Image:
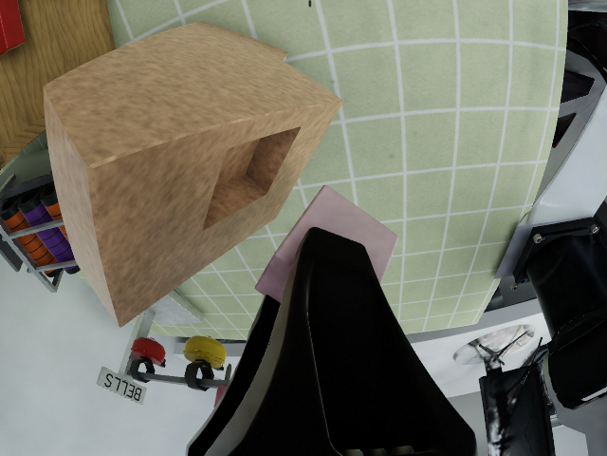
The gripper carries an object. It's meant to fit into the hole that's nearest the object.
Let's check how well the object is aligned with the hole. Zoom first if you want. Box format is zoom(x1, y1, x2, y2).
zoom(120, 40, 380, 300)
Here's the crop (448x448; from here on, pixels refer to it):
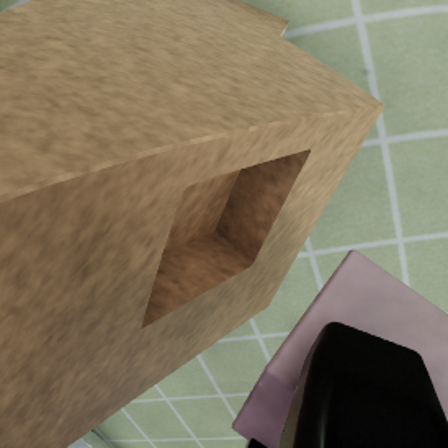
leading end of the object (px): [287, 341]
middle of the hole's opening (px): [226, 235]
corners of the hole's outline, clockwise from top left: [184, 187], [312, 148], [252, 265], [140, 329]
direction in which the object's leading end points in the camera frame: [-0.82, -0.57, 0.00]
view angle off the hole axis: 67°
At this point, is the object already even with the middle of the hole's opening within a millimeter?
no
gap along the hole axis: 25 mm
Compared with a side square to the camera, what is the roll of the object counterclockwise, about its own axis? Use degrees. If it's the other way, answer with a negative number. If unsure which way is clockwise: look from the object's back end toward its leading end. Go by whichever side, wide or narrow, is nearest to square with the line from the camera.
-32
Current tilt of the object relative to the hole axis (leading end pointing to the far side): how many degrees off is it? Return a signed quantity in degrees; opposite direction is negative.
-8
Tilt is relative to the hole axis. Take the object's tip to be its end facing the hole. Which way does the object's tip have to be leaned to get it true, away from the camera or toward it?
Away
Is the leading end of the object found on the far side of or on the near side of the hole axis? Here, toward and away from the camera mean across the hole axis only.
far side
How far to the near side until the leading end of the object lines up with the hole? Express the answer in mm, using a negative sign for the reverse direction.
5
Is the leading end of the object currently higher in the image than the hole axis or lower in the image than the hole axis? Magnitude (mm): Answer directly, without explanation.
8 mm lower
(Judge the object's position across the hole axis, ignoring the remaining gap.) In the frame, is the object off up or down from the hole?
down
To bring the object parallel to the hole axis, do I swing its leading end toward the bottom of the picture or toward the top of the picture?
up
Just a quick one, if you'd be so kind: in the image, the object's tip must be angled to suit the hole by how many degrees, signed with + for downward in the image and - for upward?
-8°
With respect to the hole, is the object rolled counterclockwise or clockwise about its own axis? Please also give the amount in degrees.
13° counterclockwise
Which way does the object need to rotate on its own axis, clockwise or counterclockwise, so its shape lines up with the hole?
clockwise
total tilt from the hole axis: 11°
